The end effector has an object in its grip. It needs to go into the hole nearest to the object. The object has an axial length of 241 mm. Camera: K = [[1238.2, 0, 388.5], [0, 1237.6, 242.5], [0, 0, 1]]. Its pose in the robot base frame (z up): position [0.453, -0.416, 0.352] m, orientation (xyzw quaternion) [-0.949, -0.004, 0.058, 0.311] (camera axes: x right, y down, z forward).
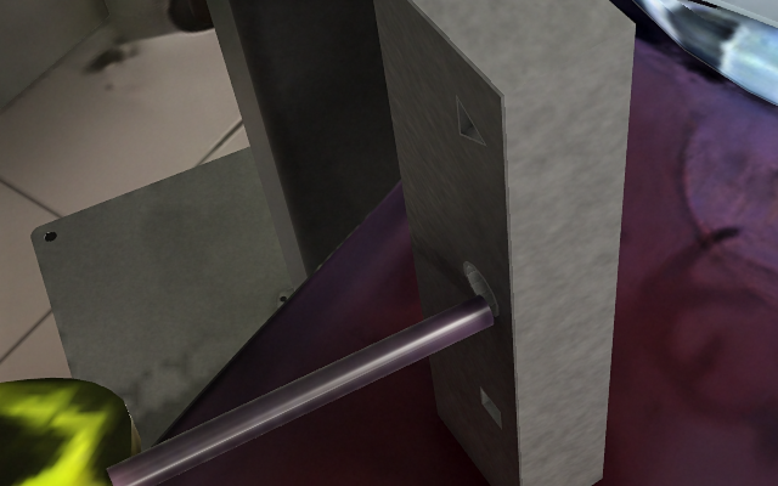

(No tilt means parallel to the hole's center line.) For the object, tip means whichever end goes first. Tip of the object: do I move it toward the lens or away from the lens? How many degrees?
Toward the lens, 2°

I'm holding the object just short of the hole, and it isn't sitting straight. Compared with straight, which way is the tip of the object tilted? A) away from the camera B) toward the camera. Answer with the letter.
A

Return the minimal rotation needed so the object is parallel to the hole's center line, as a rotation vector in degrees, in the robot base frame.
[2, -2, 2]

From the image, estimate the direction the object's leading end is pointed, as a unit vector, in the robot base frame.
[0.85, 0.53, -0.05]

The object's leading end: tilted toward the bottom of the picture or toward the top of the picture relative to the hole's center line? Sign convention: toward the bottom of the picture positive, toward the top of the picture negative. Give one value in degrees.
3

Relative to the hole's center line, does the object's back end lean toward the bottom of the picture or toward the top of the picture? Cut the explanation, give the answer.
up

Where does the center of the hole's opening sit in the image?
(481, 289)

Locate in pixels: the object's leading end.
(485, 309)

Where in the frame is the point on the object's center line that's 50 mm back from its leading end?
(294, 407)

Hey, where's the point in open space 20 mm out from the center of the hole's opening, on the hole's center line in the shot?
(408, 331)

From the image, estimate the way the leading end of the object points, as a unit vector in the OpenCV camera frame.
[0.87, -0.42, 0.26]

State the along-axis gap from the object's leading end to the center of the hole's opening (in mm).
1.1 mm

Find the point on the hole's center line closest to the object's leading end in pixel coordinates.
(476, 291)

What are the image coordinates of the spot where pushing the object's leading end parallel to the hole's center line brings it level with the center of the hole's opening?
(489, 307)

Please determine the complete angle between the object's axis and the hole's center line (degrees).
4°
